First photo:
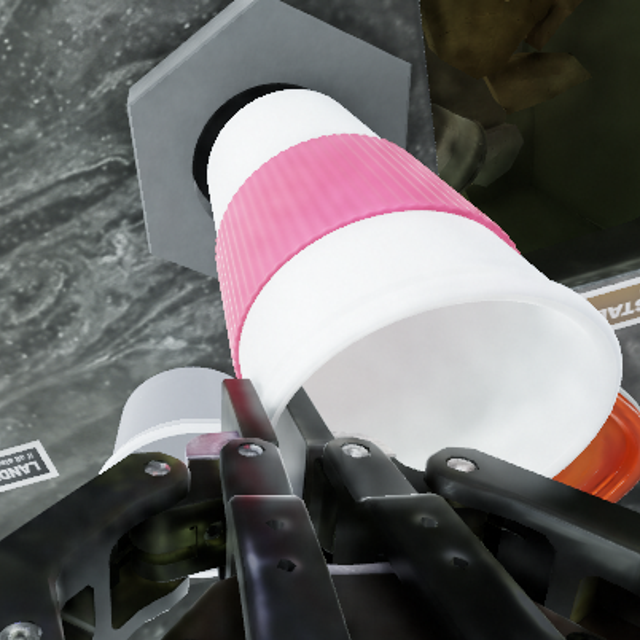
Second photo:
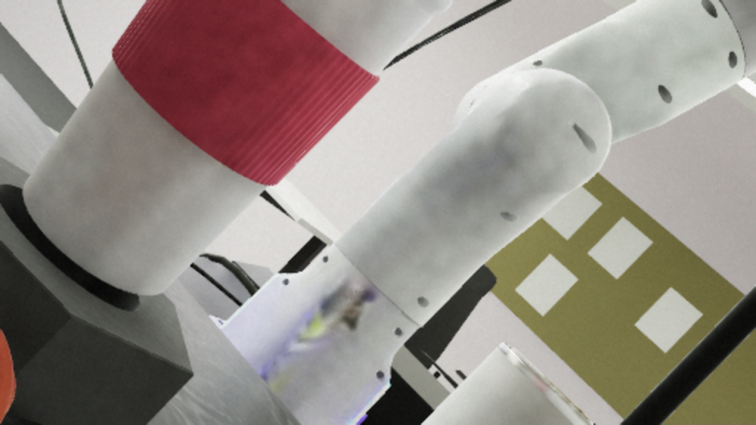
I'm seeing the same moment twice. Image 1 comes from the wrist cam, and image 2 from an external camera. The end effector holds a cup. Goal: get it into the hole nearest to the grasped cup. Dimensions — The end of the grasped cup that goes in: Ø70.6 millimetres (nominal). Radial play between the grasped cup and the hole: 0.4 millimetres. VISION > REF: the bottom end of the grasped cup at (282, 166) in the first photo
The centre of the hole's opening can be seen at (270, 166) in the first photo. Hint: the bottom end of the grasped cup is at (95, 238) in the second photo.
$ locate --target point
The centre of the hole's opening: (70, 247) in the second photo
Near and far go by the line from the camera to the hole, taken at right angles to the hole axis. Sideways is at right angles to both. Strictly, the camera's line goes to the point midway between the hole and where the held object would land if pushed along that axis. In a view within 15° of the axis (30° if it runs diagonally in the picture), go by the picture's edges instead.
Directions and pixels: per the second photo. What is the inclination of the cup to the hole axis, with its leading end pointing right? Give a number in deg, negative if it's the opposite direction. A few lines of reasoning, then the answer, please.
Leading end at (95, 238)
50 mm back along its center line: (175, 143)
If it were straight, that would be at (183, 146)
The difference has a component of 8.7 px left
At about 2.63 px/mm, that's 8.7 / 2.63 = 3.3 mm
Its rear end leans asin(3.3 / 50) = 4° that way, so its leading end points right
So: 4
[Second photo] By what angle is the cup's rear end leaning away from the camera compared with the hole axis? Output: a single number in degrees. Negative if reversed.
-8
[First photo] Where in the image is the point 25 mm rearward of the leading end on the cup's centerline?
(296, 191)
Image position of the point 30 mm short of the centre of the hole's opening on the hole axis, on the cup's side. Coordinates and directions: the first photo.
(282, 187)
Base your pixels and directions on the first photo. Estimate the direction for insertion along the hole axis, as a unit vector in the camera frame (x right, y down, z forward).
[-0.01, -0.53, 0.85]
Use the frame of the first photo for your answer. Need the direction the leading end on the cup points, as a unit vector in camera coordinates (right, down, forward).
[-0.08, -0.63, 0.77]
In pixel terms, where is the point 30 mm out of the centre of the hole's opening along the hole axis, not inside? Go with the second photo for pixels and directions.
(123, 192)
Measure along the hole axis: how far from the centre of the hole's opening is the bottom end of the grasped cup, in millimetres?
9.2 mm
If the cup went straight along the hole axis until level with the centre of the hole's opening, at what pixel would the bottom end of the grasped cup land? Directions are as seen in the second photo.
(78, 255)
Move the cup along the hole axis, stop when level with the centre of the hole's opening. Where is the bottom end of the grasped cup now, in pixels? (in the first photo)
(279, 160)
